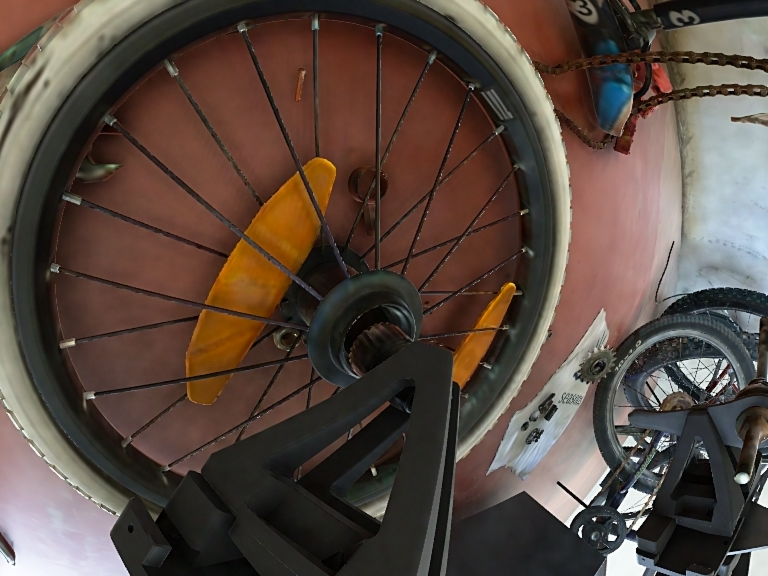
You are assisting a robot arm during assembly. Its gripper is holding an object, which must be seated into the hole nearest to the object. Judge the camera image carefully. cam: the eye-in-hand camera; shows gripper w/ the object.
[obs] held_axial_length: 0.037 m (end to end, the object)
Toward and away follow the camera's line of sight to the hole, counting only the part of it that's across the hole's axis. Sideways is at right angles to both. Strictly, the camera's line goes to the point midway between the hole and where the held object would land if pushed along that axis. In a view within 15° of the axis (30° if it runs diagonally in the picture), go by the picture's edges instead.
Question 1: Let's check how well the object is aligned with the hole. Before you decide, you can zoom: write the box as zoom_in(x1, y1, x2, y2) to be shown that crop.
zoom_in(270, 250, 450, 430)
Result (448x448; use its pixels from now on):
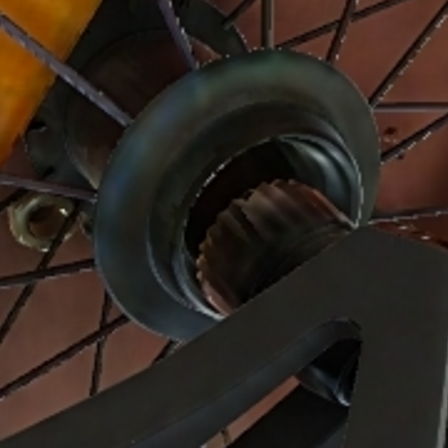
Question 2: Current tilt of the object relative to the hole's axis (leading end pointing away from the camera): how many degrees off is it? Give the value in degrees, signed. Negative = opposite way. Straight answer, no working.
-11
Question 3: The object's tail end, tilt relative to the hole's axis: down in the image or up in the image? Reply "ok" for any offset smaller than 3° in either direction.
ok
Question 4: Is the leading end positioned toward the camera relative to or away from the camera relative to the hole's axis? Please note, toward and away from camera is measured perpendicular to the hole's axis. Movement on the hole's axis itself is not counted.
toward
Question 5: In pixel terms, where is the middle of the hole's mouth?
[273, 230]
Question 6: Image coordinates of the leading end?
[254, 237]
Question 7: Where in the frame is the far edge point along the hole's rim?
[322, 276]
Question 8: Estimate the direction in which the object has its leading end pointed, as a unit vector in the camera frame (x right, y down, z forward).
[-0.60, -0.45, 0.66]
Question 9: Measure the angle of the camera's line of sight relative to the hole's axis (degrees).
43°
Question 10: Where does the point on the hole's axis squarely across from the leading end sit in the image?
[298, 252]
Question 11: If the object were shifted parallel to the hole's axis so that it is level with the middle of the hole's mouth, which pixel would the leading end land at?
[230, 214]
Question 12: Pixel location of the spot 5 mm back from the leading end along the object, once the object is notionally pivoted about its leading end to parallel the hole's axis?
[269, 252]
